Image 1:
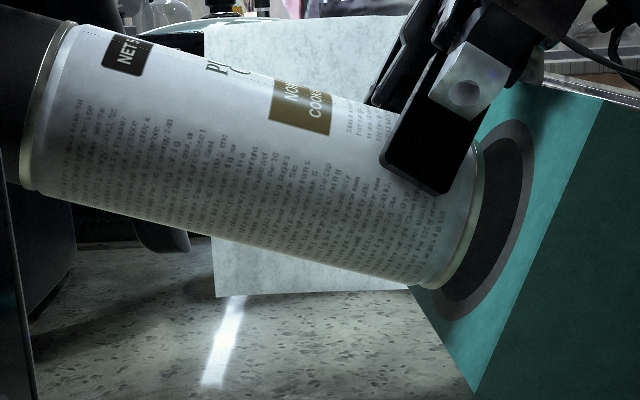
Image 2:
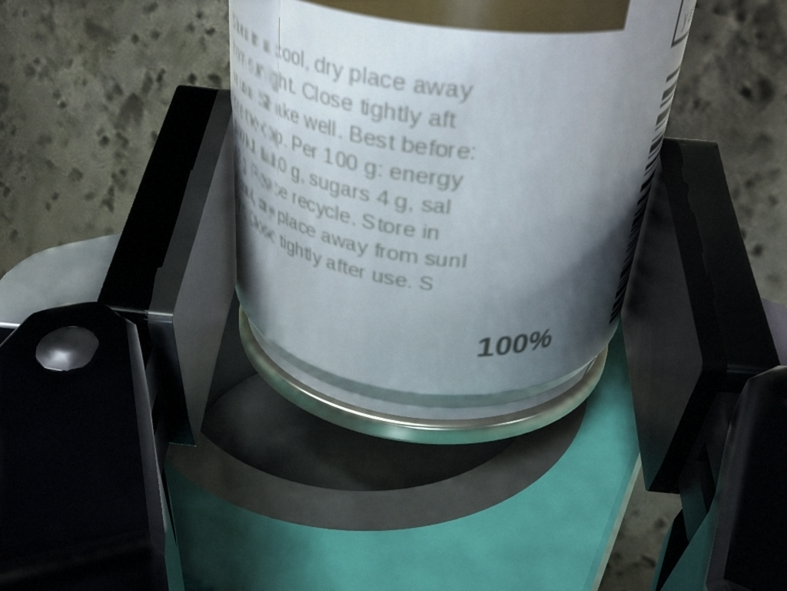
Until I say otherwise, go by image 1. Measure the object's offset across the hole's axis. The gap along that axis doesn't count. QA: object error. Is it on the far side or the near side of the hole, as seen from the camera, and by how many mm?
Far side, 8.6 mm
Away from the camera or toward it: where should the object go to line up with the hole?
Toward it
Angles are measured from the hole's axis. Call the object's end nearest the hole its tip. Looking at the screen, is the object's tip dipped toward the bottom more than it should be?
No
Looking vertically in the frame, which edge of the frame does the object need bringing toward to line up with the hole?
The top edge
